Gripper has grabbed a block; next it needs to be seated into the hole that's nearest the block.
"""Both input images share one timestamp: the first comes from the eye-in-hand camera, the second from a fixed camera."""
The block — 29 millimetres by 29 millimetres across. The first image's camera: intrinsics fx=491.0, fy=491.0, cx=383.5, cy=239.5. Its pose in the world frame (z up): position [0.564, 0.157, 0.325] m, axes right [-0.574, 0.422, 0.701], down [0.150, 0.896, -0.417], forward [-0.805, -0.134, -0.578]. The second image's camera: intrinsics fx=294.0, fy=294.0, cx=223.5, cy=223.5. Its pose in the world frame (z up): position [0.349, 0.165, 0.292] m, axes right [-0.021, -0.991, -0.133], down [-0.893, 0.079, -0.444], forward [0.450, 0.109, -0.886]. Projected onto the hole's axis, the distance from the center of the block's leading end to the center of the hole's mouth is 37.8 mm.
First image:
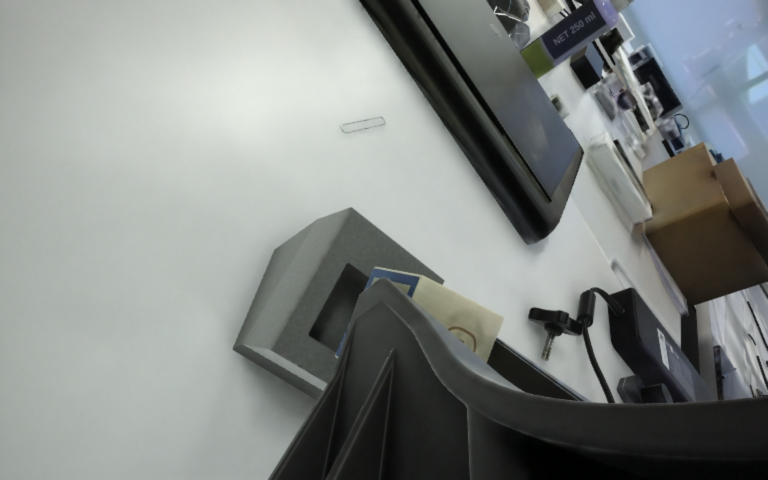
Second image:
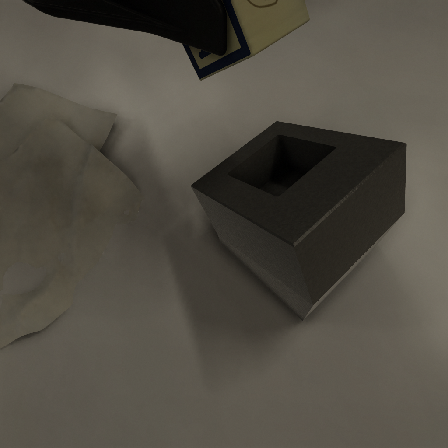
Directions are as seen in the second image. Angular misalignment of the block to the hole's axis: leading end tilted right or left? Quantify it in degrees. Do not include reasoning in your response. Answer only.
Right, 5.4 degrees
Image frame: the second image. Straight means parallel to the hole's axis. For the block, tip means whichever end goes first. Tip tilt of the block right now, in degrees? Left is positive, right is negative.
-5.4°
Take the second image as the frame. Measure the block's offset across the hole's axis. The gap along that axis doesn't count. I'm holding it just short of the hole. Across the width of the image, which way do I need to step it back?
To the left.
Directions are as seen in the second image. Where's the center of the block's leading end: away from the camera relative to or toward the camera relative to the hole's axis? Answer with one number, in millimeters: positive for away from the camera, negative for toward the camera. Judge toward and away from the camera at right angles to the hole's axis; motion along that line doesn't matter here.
10
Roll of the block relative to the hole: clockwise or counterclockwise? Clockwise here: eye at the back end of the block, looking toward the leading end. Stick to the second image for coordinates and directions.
Counterclockwise
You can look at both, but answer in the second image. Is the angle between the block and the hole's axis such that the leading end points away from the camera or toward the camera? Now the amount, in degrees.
Toward, 9.7 degrees
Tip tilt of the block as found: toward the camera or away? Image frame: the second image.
As found, the tip is tilted 9.7° toward the camera.
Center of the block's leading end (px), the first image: [393, 327]
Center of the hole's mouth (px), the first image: [359, 318]
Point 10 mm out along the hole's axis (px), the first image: [373, 319]
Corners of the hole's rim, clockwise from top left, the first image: [347, 262], [405, 304], [371, 375], [307, 334]
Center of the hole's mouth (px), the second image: [278, 161]
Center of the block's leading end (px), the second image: [252, 52]
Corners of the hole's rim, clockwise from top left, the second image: [226, 174], [278, 134], [337, 147], [277, 197]
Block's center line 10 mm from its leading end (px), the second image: [239, 20]
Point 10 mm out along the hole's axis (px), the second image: [271, 139]
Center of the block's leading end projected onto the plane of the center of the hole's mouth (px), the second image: [279, 148]
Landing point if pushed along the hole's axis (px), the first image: [336, 324]
